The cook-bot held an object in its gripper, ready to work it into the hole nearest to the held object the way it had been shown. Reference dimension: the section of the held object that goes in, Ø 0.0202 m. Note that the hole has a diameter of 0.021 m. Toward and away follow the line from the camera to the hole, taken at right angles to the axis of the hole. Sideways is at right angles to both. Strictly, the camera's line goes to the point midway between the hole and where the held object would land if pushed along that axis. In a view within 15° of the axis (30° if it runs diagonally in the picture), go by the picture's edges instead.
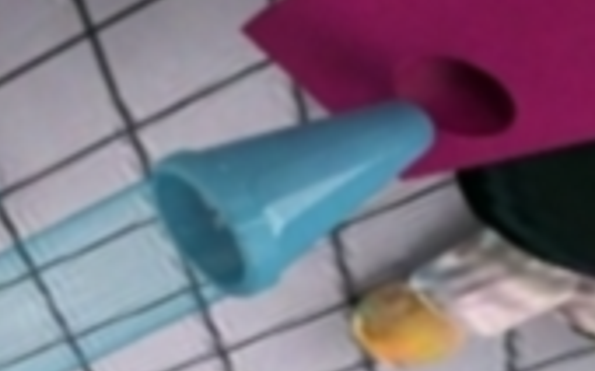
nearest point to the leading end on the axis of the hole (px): (426, 118)
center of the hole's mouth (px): (450, 97)
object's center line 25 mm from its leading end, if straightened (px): (316, 204)
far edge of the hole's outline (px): (422, 120)
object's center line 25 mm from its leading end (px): (293, 181)
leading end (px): (411, 123)
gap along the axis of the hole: 6.3 mm
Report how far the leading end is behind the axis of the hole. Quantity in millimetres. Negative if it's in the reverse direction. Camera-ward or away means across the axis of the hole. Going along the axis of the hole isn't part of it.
3.7
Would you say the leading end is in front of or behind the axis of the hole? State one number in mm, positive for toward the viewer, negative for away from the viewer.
-3.7
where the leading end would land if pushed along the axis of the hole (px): (435, 102)
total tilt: 14 deg
